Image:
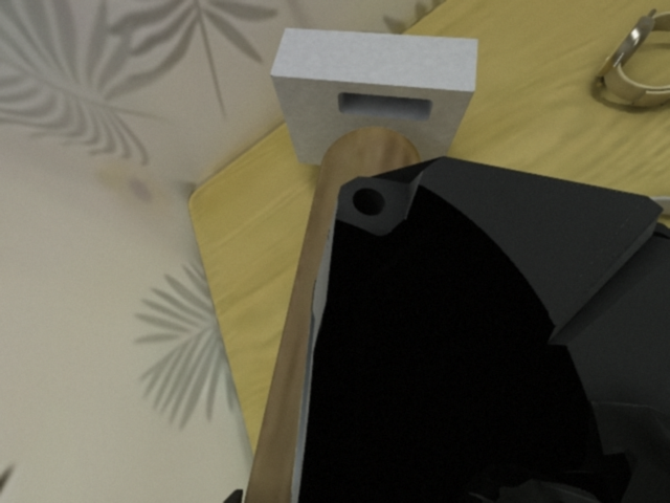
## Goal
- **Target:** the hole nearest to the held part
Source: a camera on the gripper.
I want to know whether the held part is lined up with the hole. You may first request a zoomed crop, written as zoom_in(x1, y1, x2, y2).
zoom_in(340, 50, 520, 230)
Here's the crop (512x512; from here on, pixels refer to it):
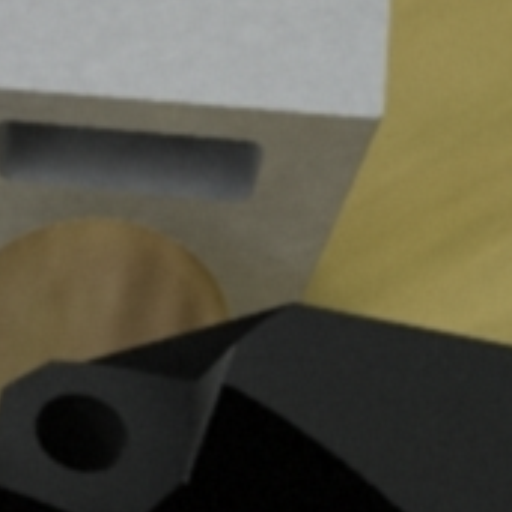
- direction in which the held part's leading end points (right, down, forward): [0.18, -0.94, 0.30]
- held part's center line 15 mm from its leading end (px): (93,307)
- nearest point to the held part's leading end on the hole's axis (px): (110,242)
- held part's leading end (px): (105,238)
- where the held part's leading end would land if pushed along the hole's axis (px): (118,158)
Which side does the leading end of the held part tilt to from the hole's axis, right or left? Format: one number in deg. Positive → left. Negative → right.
0.3
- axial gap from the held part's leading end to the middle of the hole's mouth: 18.7 mm
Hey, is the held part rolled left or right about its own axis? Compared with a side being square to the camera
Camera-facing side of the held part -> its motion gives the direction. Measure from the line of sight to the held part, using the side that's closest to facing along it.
left
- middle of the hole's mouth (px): (123,162)
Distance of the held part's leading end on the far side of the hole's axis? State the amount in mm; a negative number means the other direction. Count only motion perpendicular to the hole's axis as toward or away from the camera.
-0.7
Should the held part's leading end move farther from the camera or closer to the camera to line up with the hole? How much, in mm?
0.7 mm farther
